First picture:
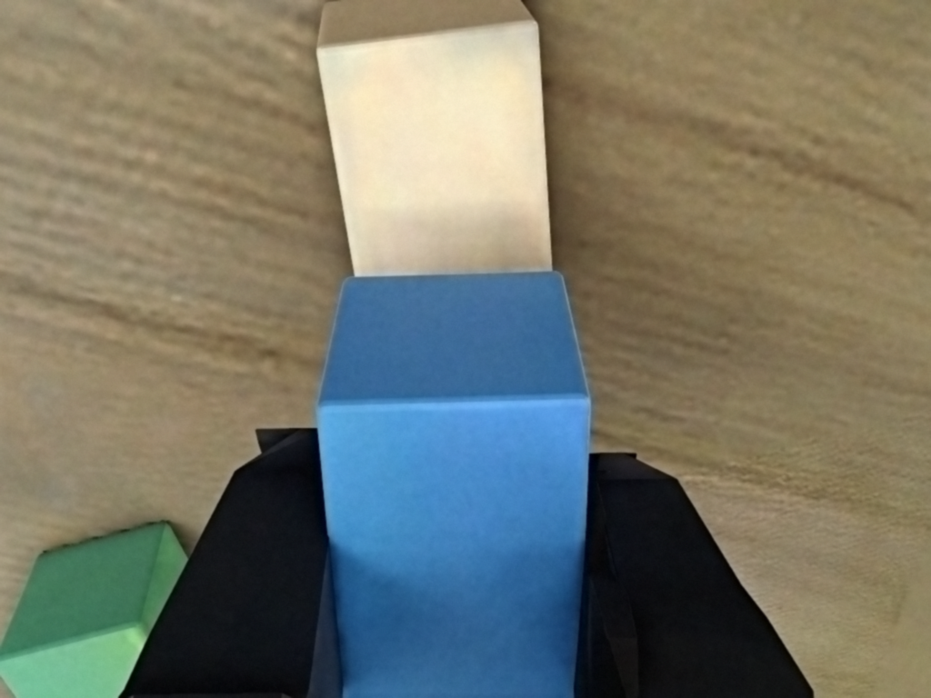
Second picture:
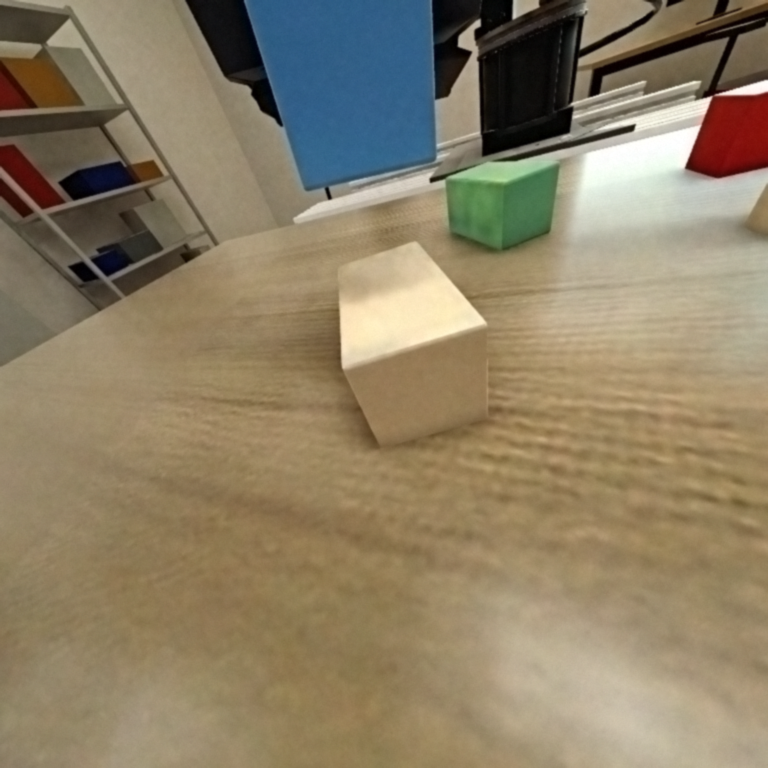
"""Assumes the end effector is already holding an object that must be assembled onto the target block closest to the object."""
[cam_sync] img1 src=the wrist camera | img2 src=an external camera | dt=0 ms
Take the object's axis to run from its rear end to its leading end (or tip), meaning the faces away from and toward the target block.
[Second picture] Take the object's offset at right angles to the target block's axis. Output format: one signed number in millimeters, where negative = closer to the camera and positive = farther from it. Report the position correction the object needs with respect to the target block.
-22
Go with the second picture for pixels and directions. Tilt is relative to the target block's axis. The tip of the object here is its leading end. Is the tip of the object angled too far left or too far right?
Too far left
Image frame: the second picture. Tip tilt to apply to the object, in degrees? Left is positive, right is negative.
-5°
